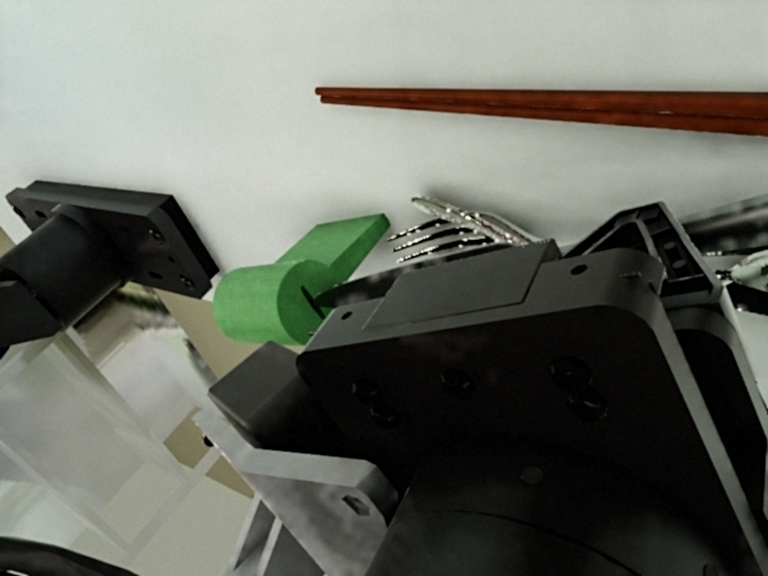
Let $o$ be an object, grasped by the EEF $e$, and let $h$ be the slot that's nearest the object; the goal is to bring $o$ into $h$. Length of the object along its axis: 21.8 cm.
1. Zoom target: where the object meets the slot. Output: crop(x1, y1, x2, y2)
crop(280, 250, 410, 380)
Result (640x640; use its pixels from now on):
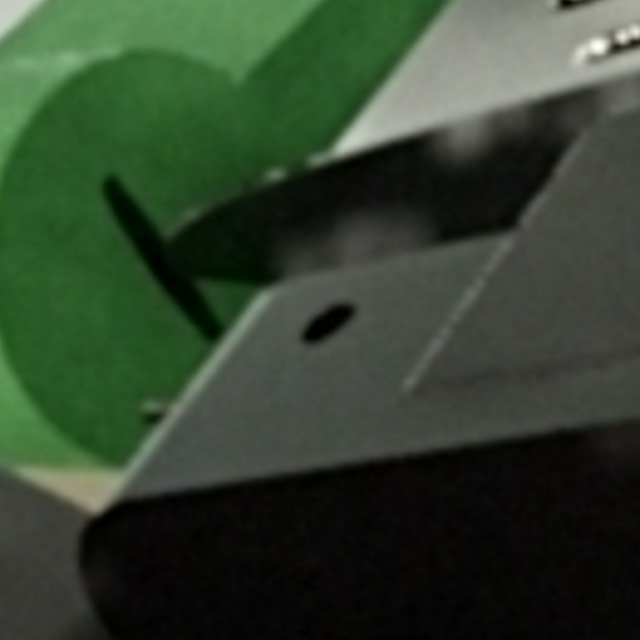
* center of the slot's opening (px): (161, 260)
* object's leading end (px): (164, 263)
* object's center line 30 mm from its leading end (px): (422, 211)
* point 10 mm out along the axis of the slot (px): (234, 258)
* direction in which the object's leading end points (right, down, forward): [-0.74, 0.15, 0.65]
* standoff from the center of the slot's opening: 3.0 mm
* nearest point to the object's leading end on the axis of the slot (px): (182, 260)
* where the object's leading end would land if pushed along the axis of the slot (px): (143, 264)
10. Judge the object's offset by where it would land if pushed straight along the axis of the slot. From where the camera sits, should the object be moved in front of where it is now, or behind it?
behind
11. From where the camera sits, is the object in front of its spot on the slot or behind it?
in front
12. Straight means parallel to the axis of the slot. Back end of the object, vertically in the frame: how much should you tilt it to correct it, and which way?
6.6°, down
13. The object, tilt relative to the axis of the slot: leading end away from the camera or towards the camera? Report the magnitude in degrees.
towards, 5.6°
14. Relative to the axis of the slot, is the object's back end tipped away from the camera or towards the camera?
away
